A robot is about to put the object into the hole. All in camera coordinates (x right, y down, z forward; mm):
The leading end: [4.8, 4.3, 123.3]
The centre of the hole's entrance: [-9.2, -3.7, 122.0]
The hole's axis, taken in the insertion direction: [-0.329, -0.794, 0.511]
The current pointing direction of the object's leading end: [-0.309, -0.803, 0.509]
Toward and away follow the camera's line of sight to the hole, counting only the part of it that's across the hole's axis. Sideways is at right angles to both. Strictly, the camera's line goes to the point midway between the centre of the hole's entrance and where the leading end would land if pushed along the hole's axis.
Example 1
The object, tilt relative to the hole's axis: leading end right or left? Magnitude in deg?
right, 1°
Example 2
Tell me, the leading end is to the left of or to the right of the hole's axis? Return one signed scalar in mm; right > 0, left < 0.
10
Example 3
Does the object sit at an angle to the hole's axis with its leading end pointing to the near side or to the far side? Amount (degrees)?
0°
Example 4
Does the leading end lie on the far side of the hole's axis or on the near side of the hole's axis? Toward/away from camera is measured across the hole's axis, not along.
far side
